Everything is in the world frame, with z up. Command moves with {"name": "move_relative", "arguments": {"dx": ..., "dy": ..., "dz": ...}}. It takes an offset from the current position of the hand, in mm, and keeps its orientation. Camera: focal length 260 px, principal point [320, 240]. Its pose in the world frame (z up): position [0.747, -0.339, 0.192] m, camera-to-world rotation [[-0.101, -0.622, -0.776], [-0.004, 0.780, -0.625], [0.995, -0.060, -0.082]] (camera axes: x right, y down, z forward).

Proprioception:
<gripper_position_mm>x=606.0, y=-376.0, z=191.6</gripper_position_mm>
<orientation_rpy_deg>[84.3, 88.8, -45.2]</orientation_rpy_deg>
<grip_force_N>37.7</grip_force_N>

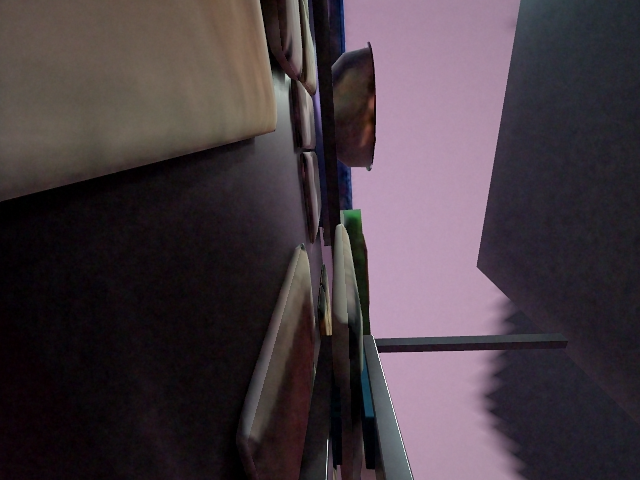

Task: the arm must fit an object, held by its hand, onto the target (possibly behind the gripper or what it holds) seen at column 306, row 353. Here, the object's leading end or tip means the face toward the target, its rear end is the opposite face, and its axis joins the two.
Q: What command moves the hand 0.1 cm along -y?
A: {"name": "move_relative", "arguments": {"dx": 0.0, "dy": -1.0, "dz": 0.0}}
